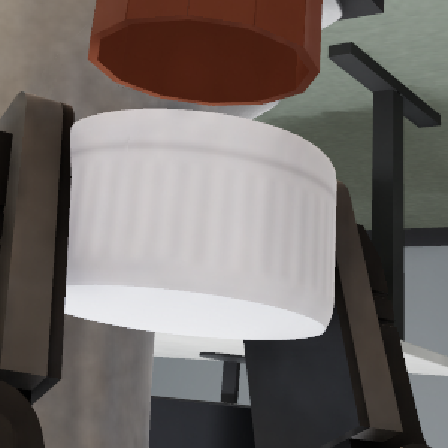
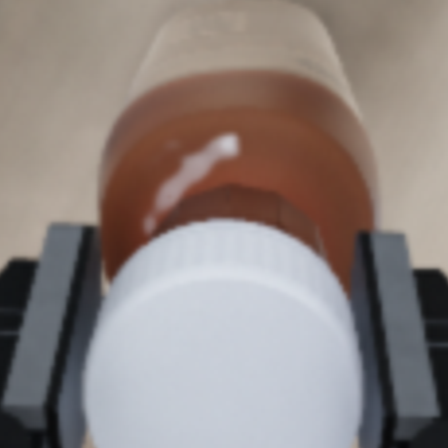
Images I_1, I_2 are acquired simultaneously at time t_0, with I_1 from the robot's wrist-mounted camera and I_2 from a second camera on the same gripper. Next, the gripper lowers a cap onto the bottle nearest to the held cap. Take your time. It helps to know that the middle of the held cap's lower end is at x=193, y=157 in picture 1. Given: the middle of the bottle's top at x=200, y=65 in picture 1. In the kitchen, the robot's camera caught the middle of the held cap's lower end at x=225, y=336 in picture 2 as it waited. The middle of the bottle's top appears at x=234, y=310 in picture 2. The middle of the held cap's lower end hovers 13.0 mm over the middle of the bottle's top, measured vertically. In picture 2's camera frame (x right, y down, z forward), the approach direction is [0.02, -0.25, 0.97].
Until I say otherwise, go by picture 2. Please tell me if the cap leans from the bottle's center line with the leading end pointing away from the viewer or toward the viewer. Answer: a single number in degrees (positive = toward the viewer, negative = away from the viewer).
1
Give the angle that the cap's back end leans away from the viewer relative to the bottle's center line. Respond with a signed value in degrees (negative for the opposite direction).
1
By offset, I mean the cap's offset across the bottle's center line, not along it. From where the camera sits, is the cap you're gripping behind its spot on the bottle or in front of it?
In front
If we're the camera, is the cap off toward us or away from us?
toward us
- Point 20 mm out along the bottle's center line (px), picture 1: x=186, y=205
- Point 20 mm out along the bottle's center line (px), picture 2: x=231, y=365
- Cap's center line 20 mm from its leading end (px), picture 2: x=222, y=401
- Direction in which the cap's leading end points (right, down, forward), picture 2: [0.01, -0.28, 0.96]
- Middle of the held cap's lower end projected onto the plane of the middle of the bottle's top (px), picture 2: x=228, y=302
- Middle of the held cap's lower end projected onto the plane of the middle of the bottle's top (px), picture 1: x=202, y=70
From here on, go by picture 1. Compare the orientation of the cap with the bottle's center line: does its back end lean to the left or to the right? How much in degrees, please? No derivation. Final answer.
0 degrees
